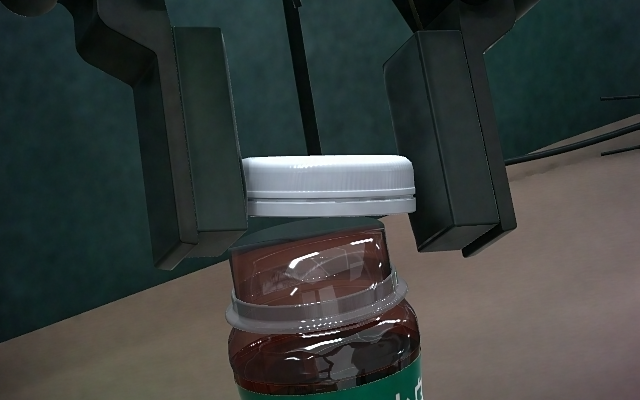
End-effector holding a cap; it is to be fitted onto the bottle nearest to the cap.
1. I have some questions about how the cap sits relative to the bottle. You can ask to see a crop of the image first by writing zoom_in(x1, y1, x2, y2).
zoom_in(200, 60, 530, 390)
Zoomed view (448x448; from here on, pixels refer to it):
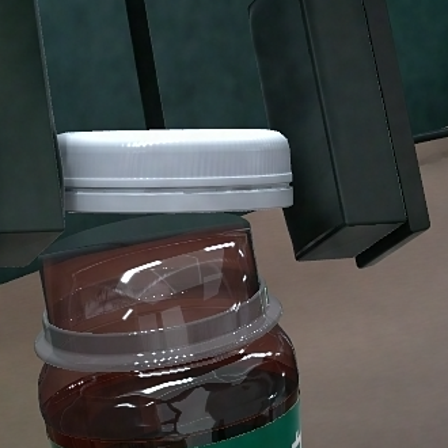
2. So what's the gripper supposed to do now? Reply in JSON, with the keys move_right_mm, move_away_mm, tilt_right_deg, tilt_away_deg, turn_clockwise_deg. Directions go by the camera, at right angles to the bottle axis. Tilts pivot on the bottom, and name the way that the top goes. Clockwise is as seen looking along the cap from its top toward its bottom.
{"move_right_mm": -4.8, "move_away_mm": 4.4, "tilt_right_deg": -8, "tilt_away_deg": -11, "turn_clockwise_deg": 0}
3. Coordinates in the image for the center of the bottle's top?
(143, 241)
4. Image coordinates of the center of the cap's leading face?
(168, 207)
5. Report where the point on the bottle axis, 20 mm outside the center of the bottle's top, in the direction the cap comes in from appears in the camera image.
(124, 123)
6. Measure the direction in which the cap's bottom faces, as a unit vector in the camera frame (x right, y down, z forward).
[0.02, 1.00, 0.04]
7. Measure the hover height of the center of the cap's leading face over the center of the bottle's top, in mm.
6.1 mm
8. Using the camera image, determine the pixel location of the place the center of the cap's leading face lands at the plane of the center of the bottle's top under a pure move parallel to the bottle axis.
(173, 243)
